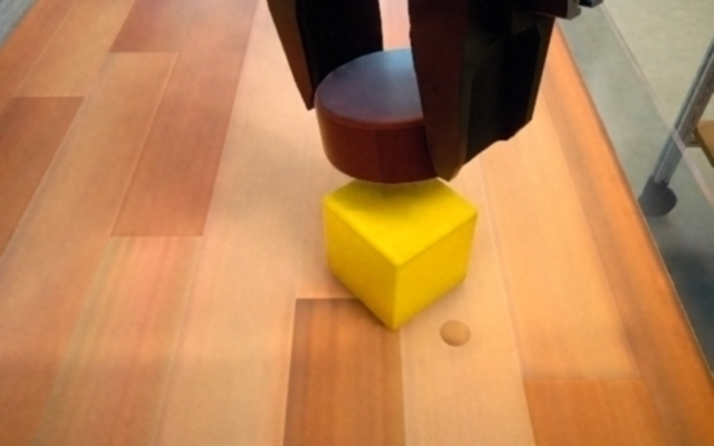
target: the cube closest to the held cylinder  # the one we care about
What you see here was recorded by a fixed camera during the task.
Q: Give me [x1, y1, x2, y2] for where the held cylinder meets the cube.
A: [300, 10, 560, 270]
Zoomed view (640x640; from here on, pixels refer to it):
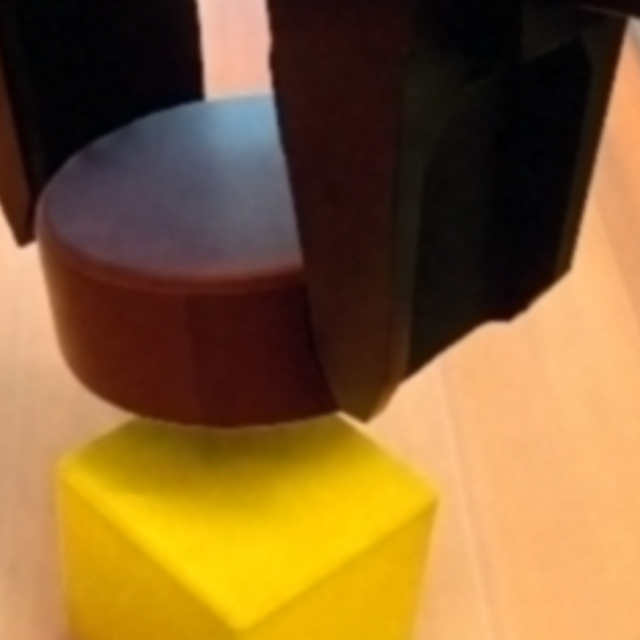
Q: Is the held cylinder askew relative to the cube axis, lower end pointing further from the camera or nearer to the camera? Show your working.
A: Lower end at (258,320)
10 mm back along its center line: (249,235)
If it were straight, that would be at (262,242)
The difference has a component of 7.7 px further from the camera
At about 5.95 px/mm, that's 7.7 / 5.95 = 1.3 mm
Its top leans asin(1.3 / 10) = 7° that way, so its lower end points nearer to the camera
Final answer: nearer
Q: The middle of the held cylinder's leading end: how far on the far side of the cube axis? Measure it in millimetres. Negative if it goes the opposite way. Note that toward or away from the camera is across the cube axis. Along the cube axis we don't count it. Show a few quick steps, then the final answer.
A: Lower end at (258,320), cube at (245,474)
Gap along the axis ≈ 10.4 mm
Pushed straight on, it lands at (254,394)
Its miss has a component of 80.4 px further from the camera
Scale that way ≈ 6.4 px/mm
Offset = 80.4 / 6.4 = 12.6 mm
Final answer: 12.6
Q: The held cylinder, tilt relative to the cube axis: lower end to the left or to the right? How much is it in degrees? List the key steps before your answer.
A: Lower end at (258,320)
10 mm back along its center line: (249,235)
If it were straight, that would be at (262,242)
The difference has a component of 14.1 px to the left
At about 9.96 px/mm, that's 14.1 / 9.96 = 1.4 mm
Its top leans asin(1.4 / 10) = 8° that way, so its lower end points to the right
Final answer: right, 8°
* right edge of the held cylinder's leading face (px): (461,305)
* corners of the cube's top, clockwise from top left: (50,460), (253,346), (445,488), (235,627)
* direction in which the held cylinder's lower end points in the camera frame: [0.14, 0.77, 0.62]
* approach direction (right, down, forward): [0.01, 0.69, 0.73]
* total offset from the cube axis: 12.6 mm
